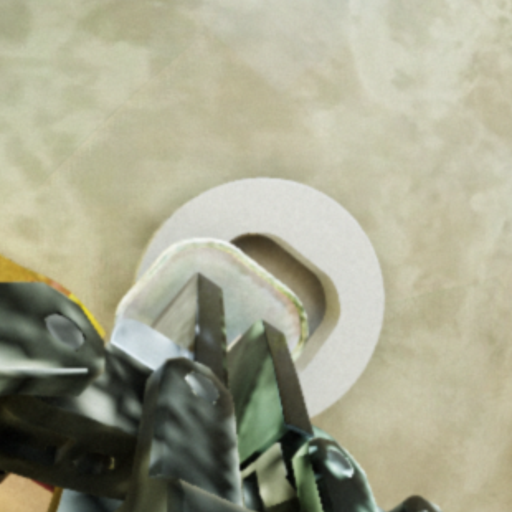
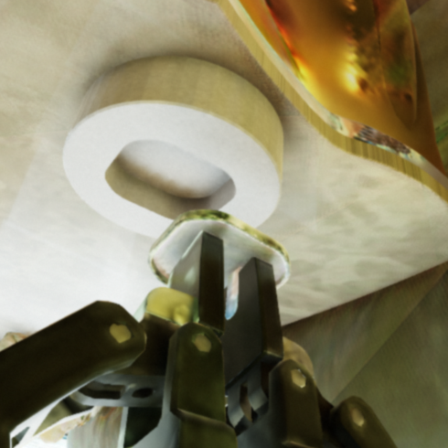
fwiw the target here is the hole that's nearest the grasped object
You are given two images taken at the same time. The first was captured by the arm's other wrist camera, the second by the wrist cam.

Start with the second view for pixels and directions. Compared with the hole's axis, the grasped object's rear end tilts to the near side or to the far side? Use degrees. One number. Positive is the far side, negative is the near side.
-13.7
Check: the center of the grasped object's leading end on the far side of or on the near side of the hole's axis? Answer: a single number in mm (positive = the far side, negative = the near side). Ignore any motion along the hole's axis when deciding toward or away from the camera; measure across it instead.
-4
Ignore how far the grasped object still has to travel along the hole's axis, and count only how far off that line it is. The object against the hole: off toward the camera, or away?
toward the camera
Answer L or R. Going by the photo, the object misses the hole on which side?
R
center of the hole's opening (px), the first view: (266, 309)
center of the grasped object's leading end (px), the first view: (212, 327)
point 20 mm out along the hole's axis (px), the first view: (288, 319)
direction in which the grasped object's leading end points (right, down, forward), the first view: [-0.12, -0.03, 0.99]
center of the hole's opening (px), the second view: (169, 184)
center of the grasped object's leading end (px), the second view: (219, 260)
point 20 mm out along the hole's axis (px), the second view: (158, 233)
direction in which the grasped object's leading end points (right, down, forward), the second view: [0.10, -0.63, 0.77]
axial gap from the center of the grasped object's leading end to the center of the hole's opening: 29 mm
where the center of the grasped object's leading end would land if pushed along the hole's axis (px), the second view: (229, 187)
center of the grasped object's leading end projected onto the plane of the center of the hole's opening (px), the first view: (195, 310)
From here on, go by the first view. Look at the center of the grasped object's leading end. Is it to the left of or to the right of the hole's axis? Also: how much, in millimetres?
21 mm left
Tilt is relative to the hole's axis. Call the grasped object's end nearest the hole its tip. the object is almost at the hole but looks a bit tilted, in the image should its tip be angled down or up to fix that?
its tip should be angled down.
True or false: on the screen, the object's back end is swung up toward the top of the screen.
False
